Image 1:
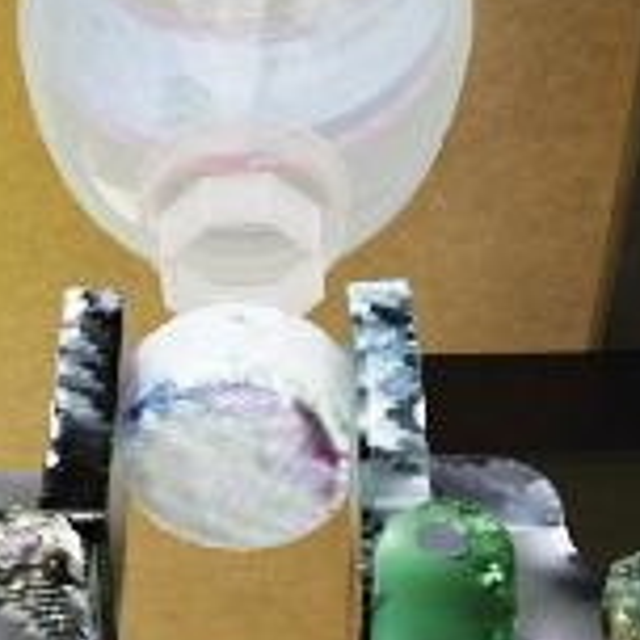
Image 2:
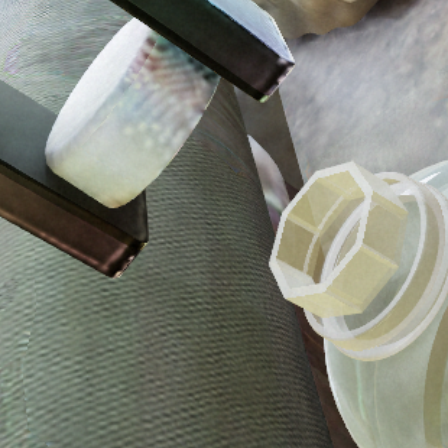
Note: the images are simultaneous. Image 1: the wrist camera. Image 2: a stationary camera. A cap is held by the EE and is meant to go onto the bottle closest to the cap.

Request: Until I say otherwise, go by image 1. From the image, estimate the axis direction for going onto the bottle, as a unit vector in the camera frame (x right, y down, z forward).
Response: [0.05, -0.73, 0.68]
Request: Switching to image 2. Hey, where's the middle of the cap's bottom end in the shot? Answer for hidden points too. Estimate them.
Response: (165, 121)
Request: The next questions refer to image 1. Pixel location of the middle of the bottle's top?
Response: (242, 276)
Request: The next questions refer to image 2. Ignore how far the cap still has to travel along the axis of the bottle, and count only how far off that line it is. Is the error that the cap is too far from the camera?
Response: Yes
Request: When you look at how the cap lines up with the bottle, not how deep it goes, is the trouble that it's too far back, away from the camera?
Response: Yes
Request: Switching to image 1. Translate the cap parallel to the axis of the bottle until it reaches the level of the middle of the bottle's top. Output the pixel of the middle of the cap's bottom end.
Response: (240, 240)
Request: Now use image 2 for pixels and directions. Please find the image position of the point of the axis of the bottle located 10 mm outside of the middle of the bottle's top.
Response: (269, 199)
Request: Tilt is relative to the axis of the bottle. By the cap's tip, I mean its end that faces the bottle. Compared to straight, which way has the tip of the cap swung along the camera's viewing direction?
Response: Toward the camera
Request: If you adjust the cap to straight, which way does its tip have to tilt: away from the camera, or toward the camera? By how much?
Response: Away from the camera, 9 degrees
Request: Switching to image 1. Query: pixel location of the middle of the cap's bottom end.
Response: (239, 403)
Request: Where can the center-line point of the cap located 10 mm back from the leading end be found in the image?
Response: (238, 459)
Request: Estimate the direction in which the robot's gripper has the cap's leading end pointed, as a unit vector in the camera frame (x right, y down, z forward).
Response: [0.07, -0.60, 0.79]
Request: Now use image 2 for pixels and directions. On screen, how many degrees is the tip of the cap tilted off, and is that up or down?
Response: 3°, down
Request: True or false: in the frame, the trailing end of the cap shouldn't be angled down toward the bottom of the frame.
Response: False
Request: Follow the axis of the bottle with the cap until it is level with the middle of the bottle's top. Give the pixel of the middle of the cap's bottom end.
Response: (307, 204)
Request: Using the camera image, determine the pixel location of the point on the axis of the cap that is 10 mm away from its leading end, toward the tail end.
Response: (105, 82)
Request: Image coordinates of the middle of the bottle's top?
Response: (319, 228)
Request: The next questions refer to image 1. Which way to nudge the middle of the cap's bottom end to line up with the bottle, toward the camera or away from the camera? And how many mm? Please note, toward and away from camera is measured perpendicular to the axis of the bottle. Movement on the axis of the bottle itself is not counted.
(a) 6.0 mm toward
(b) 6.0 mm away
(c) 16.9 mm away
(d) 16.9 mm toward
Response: b
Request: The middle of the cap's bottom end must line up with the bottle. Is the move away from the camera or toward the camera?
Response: Away
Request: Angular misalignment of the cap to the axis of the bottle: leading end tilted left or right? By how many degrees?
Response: Right, 1 deg
